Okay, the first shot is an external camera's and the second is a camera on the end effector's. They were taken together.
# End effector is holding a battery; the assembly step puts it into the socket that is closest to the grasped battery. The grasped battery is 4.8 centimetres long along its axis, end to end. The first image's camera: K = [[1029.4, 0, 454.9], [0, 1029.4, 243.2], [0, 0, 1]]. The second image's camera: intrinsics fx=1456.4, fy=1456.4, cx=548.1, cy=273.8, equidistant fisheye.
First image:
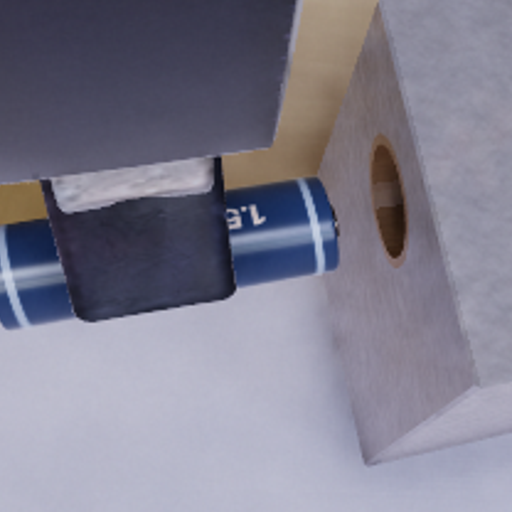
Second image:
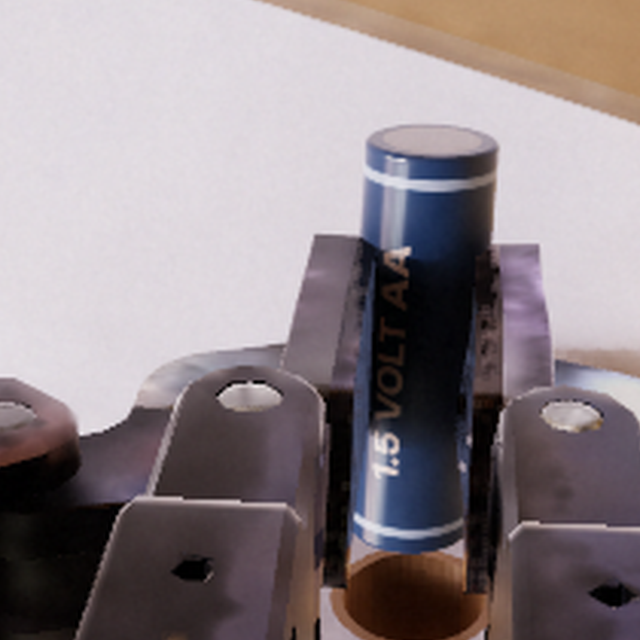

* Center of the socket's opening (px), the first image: [387, 202]
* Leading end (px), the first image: [335, 223]
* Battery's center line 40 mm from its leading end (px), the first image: [55, 274]
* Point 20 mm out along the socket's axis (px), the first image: [256, 221]
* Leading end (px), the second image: [407, 531]
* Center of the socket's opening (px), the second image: [413, 596]
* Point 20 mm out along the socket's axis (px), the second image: [415, 456]
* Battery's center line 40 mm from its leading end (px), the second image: [423, 208]
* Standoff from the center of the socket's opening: 8.3 mm
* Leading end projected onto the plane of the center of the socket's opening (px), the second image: [406, 587]
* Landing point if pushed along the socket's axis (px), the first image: [388, 215]
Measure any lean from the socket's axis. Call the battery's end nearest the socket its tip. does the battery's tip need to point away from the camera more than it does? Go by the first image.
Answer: yes
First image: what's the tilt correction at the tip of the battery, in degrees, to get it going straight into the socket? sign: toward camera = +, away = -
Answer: -4°
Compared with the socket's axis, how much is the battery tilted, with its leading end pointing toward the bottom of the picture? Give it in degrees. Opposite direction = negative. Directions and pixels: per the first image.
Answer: -2
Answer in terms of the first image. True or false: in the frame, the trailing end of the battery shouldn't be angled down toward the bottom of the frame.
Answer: True
